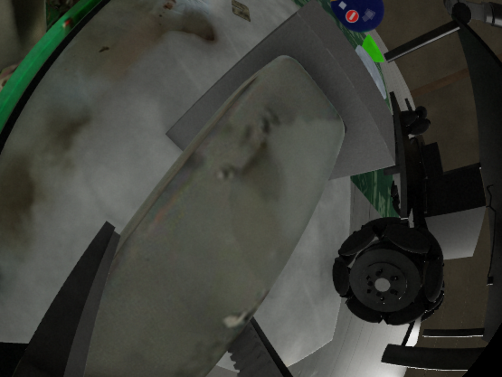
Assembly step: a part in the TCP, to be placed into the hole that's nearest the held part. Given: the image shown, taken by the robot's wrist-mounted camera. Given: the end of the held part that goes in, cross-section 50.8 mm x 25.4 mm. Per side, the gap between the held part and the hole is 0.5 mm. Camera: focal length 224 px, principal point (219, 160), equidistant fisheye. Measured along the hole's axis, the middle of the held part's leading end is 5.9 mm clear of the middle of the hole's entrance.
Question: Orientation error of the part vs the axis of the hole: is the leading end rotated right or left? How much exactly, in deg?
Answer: right, 3.3 degrees
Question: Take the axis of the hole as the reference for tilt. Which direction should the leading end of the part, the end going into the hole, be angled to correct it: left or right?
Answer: left
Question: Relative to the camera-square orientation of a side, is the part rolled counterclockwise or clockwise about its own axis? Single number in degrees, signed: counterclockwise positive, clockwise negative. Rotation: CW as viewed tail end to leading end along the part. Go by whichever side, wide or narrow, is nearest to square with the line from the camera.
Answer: -27.7
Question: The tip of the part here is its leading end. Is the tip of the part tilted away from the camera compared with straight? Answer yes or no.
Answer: no
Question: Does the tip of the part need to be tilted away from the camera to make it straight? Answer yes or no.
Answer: yes
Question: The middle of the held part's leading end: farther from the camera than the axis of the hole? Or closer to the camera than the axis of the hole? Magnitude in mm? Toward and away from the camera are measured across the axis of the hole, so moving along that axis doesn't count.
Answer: closer, 7.5 mm
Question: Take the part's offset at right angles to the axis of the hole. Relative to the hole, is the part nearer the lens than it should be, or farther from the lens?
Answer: Nearer
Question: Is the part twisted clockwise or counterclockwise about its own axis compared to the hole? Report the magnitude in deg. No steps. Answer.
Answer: 0.0 degrees
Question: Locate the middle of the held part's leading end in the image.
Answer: (302, 97)
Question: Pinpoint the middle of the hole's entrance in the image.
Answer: (304, 103)
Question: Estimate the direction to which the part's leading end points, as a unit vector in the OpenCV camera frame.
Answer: [0.55, -0.76, 0.36]
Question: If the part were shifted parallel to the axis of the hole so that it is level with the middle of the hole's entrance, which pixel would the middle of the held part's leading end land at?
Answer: (305, 91)
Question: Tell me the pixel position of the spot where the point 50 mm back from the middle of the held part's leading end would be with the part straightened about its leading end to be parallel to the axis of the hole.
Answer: (265, 174)
